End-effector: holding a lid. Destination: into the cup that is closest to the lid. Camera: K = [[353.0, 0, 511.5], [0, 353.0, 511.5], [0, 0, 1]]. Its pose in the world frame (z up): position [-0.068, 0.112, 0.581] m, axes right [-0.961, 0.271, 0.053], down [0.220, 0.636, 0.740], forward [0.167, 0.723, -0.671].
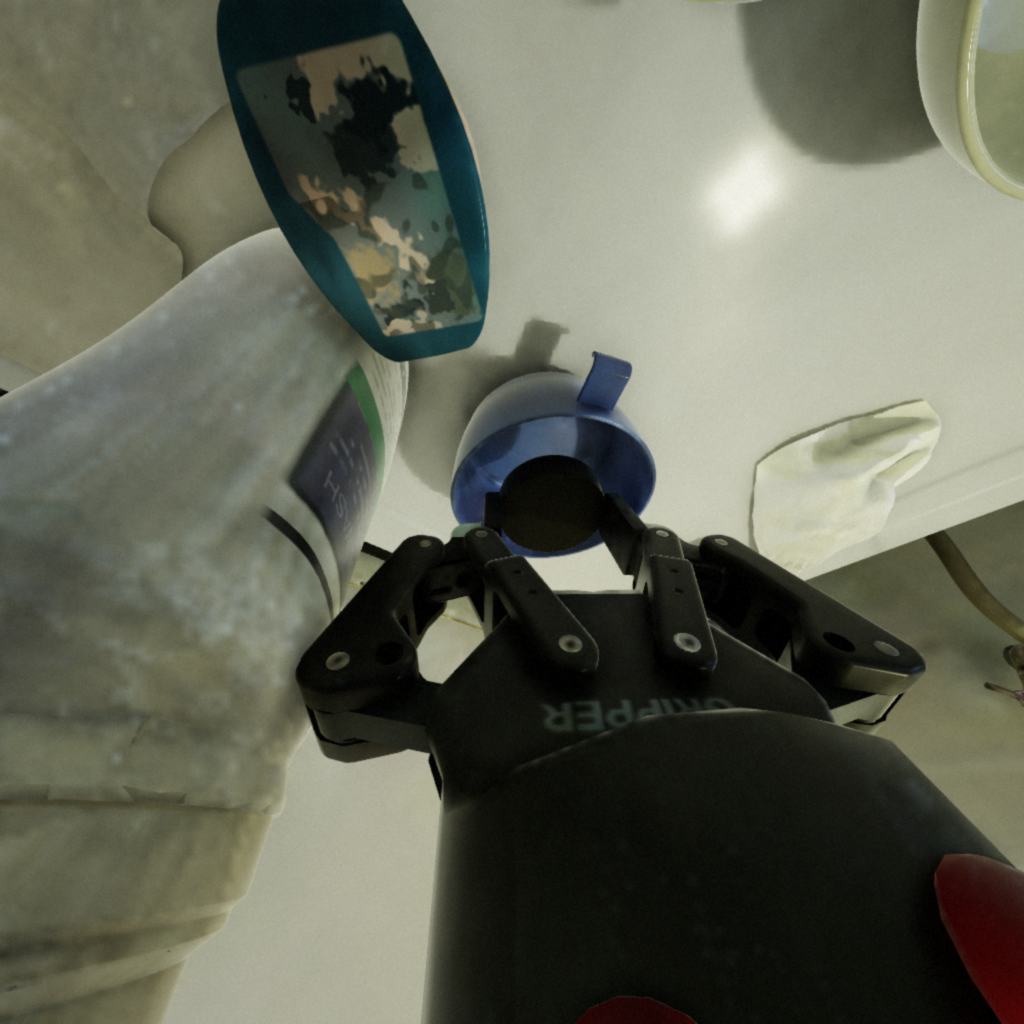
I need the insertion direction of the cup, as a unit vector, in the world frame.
[0.00, 0.00, -1.00]
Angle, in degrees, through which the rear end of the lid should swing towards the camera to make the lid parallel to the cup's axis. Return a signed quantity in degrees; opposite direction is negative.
-6
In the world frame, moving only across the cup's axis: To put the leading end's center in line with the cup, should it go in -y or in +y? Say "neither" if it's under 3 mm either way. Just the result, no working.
+y
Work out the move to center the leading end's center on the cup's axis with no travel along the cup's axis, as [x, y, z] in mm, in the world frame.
[-0.4, 11.0, 0.0]
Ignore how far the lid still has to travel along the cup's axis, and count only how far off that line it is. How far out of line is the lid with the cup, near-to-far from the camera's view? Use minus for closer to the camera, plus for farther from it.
-10.9 mm
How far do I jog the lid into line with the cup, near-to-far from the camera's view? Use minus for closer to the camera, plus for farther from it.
+10.9 mm
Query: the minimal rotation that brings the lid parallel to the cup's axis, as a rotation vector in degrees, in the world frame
[-6, 1, 0]
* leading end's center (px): (549, 497)
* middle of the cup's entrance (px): (552, 501)
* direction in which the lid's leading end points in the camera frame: [-0.04, -0.67, 0.74]
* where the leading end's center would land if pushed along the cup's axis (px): (547, 487)
